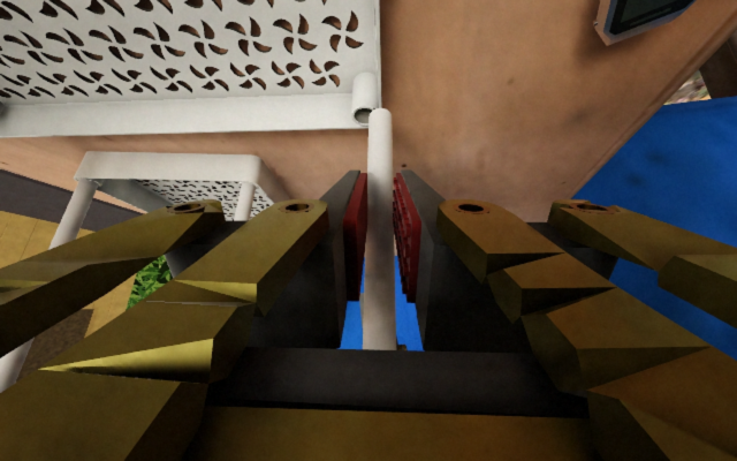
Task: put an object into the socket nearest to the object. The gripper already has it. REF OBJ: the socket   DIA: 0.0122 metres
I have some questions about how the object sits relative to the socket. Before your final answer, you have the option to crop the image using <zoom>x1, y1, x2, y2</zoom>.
<zoom>310, 60, 440, 190</zoom>
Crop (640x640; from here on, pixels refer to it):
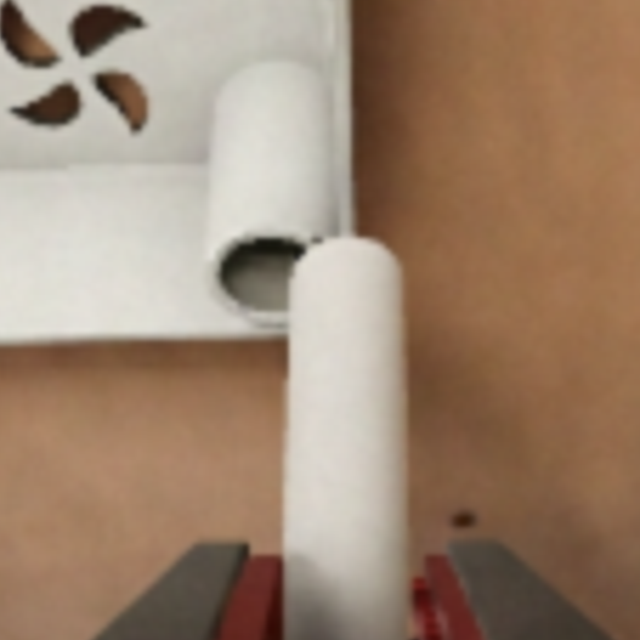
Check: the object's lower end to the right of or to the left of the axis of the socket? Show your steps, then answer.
Leading end at (347, 281), socket at (272, 279)
Gap along the axis ≈ 8.5 mm
Pushed straight in, it lands at (347, 219)
Its miss has a component of 73.4 px to the right
Scale that way ≈ 8.76 px/mm
Offset = 73.4 / 8.76 = 8.4 mm
Answer: Right
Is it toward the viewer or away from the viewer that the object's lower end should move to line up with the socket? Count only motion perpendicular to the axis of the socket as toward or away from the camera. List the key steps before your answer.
Leading end at (347, 281), socket at (272, 279)
Gap along the axis ≈ 8.5 mm
Pushed straight in, it lands at (347, 219)
Its miss has a component of 62.3 px toward the viewer
Scale that way ≈ 6.62 px/mm
Offset = 62.3 / 6.62 = 9.4 mm
Answer: Away
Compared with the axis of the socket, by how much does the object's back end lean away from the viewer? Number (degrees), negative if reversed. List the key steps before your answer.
If it were straight, the object would be seen about 48° from end-on
It's seen about 43° from end-on
Its back end leans 48 - 43 = 5° toward the viewer, so its leading end points away from the viewer
Answer: -5
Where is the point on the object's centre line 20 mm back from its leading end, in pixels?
(346, 427)
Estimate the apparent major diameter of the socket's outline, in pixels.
105 px
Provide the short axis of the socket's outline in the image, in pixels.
76 px
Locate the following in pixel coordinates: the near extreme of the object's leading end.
(349, 234)
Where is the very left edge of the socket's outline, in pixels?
(220, 278)
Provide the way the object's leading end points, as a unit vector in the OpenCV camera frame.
[0.02, -0.92, 0.39]
